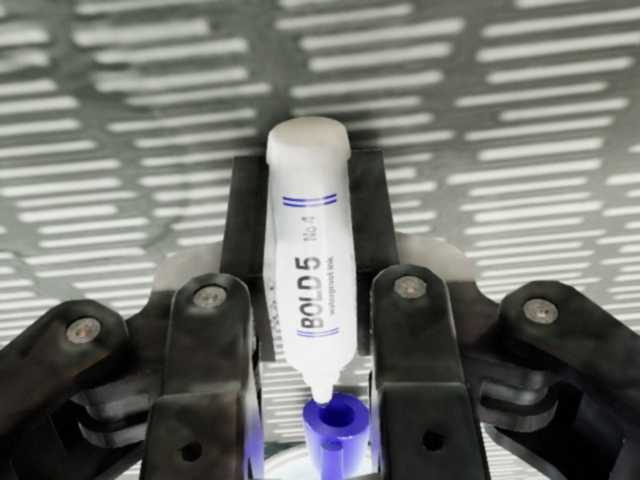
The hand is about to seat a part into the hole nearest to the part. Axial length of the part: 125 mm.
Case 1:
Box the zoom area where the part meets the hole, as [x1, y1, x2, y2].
[280, 350, 380, 450]
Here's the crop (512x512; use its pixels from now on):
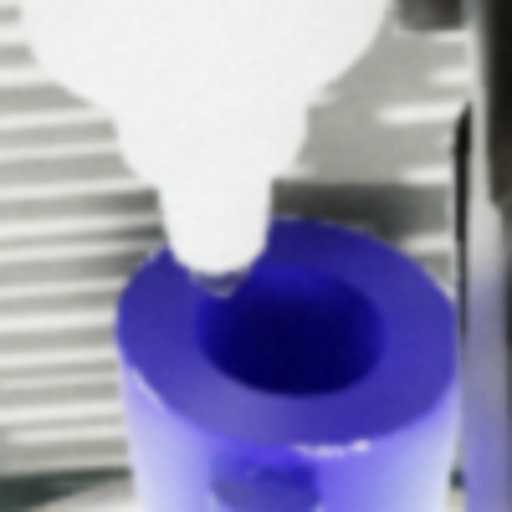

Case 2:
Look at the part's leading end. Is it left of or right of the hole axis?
Left

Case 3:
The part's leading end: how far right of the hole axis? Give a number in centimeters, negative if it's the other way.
-0.4

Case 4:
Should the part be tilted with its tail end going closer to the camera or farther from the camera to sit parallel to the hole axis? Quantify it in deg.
2° farther

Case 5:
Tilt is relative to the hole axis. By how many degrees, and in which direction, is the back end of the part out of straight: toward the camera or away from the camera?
2°, toward the camera

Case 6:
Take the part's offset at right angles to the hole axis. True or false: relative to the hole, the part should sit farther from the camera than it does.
False

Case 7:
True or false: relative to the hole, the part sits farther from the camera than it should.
True

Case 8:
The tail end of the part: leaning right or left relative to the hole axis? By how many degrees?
1° left
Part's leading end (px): (221, 291)
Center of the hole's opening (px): (289, 331)
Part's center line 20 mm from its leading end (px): (211, 150)
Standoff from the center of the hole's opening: 0.1 cm
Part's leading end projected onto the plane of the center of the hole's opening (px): (221, 296)
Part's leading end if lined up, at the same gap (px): (289, 326)
